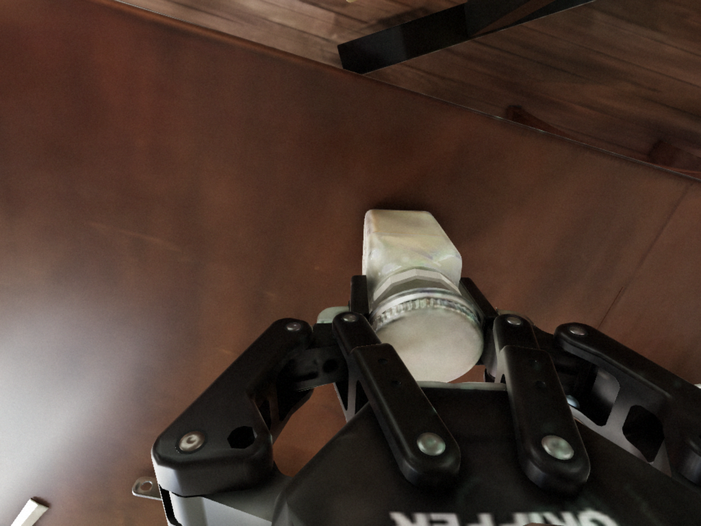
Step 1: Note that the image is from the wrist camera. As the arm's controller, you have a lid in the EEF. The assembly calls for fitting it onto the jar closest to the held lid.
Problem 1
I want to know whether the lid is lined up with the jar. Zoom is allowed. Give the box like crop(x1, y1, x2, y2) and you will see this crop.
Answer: crop(320, 210, 530, 420)
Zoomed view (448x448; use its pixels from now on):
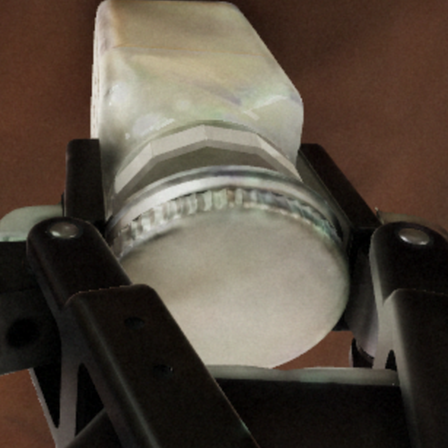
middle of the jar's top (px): [210, 234]
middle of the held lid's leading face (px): [216, 259]
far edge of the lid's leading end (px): [240, 337]
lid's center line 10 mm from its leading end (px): [224, 301]
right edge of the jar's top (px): [312, 207]
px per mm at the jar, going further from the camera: 4.7
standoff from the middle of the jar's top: 5.7 mm
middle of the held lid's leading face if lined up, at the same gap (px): [215, 250]
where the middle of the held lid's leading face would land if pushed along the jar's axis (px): [211, 242]
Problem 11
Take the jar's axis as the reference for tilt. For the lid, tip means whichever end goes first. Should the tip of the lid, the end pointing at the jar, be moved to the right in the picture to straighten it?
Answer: No
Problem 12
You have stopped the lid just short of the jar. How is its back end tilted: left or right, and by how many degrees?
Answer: Left, 3.9°
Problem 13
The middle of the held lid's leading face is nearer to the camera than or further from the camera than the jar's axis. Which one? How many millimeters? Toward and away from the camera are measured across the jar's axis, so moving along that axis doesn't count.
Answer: further, 1.8 mm
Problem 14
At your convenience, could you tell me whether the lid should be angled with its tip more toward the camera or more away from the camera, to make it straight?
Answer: Away
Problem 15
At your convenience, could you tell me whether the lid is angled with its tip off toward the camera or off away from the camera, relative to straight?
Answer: Toward
